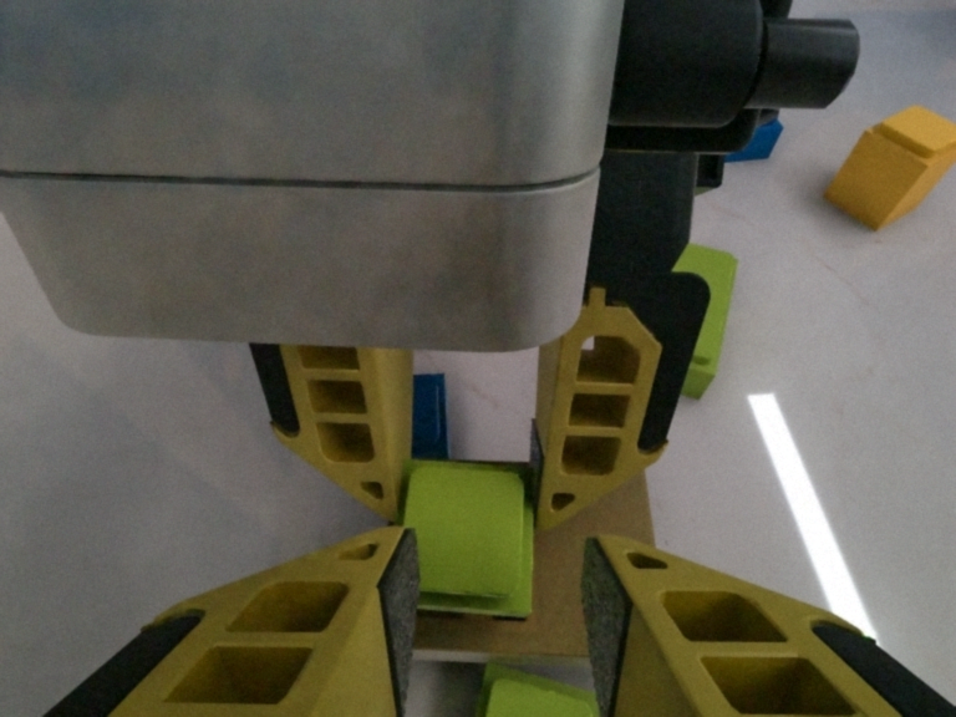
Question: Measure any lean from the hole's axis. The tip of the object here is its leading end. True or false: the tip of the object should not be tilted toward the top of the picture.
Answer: True

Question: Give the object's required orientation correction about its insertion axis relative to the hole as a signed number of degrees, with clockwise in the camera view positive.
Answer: -2°
